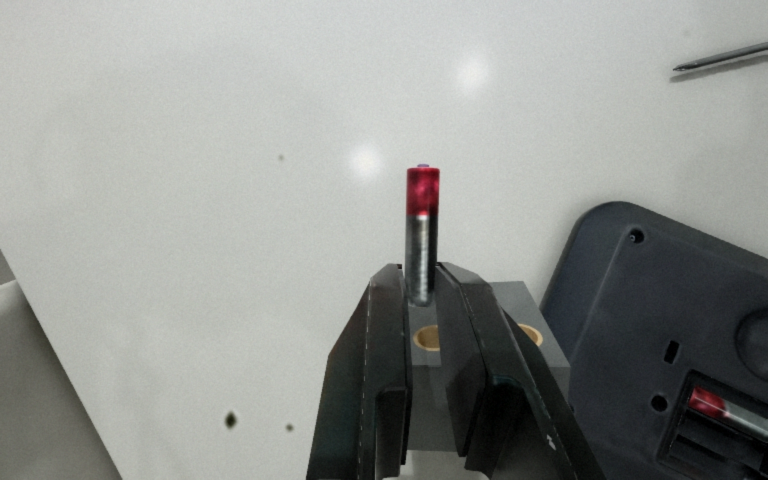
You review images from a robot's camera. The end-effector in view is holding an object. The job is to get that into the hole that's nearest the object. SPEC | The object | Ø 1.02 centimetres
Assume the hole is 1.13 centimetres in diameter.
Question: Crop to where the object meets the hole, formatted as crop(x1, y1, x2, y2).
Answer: crop(320, 160, 560, 400)
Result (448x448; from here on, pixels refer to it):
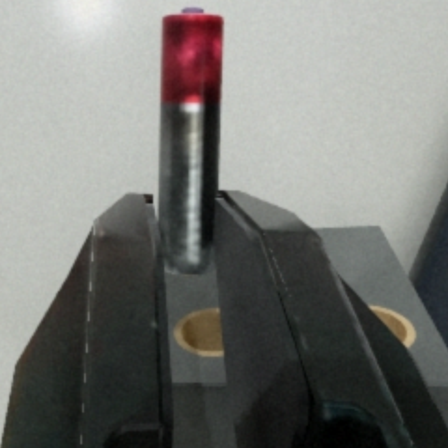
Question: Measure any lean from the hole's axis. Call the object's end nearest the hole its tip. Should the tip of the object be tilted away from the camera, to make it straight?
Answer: Yes
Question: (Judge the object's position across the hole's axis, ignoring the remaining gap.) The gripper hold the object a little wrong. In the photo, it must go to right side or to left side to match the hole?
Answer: Right side
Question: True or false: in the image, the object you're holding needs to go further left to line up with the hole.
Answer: False
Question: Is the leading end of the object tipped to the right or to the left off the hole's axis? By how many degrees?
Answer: left, 6.2 deg
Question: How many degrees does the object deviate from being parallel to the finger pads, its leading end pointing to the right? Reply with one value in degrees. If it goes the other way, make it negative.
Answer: 0.1
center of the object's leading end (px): (186, 268)
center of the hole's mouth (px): (212, 331)
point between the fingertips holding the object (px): (187, 202)
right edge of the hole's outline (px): (244, 329)
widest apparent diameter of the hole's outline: 63 px
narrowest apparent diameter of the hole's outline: 39 px
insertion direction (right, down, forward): [0.12, 0.93, 0.34]
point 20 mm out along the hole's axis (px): (204, 232)
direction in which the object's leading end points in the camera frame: [-0.01, 0.99, 0.12]
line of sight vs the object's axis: 72.3 deg
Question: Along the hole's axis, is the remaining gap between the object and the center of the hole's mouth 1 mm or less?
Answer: no
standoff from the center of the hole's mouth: 13.2 mm
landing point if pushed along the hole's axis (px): (192, 332)
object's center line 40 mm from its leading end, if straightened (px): (165, 40)
